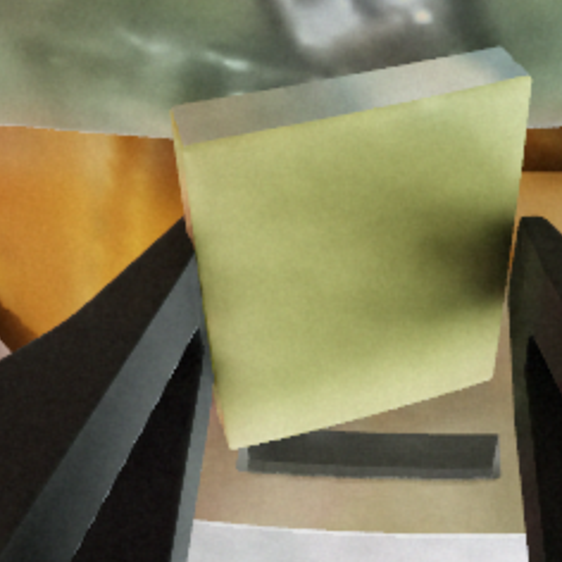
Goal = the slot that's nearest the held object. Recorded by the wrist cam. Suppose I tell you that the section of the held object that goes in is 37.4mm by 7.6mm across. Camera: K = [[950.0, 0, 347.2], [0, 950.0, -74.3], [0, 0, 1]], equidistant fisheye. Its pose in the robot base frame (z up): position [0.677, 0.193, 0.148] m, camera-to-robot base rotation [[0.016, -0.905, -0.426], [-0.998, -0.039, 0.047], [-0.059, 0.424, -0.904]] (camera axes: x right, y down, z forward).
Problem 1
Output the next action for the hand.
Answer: Twist the held object 23° clockwise, as seen from its rear end. Shift the held object 2 mm to the right and 1 mm further from the camera. Then guide it straight in.

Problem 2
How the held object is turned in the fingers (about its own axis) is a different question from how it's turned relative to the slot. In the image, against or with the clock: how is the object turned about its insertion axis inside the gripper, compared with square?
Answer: against the clock

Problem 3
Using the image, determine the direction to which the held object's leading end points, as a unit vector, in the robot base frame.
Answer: [-1.00, -0.02, 0.03]

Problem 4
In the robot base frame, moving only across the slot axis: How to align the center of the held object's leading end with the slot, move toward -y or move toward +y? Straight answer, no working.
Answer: -y

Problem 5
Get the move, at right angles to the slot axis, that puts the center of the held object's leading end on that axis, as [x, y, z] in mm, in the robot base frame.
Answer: [0.0, -1.6, -0.9]

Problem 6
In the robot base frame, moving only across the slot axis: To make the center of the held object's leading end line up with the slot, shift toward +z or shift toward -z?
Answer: -z
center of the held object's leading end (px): (357, 399)
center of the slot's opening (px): (369, 455)
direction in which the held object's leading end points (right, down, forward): [0.00, 0.92, 0.40]
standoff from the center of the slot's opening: 16 mm
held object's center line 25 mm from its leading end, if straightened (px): (356, 275)
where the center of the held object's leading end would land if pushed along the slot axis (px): (357, 460)
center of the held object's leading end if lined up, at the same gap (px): (369, 394)
